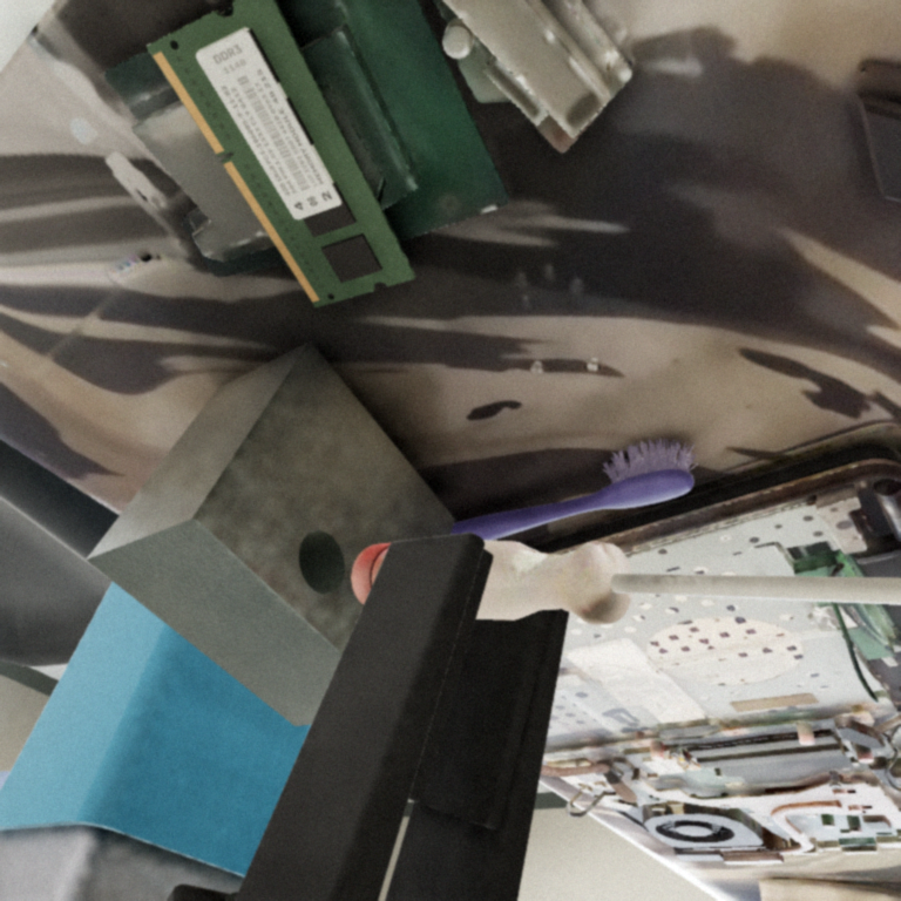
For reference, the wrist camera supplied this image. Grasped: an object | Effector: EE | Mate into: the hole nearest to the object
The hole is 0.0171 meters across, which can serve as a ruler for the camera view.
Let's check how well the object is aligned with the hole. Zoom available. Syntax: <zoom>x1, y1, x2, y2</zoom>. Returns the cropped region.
<zoom>190, 270, 620, 700</zoom>
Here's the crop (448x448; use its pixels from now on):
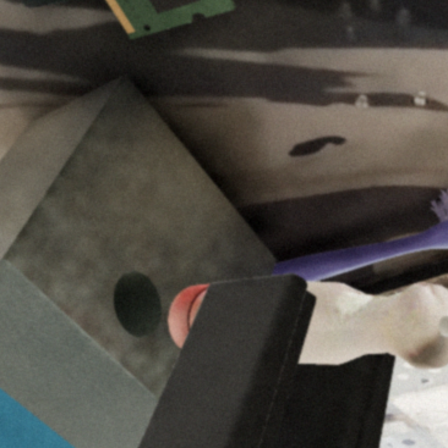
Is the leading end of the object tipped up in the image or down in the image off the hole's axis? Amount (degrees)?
up, 8°
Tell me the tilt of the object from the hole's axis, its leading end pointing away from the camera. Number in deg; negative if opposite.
20
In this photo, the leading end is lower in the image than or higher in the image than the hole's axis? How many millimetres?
lower, 6.8 mm
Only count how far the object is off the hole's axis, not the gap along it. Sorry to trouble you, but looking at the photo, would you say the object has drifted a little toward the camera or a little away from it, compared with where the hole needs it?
toward
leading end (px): (193, 318)
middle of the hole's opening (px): (138, 304)
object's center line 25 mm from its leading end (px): (263, 320)
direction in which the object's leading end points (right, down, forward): [-0.63, 0.12, 0.77]
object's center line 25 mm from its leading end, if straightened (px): (287, 294)
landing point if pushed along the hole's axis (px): (114, 340)
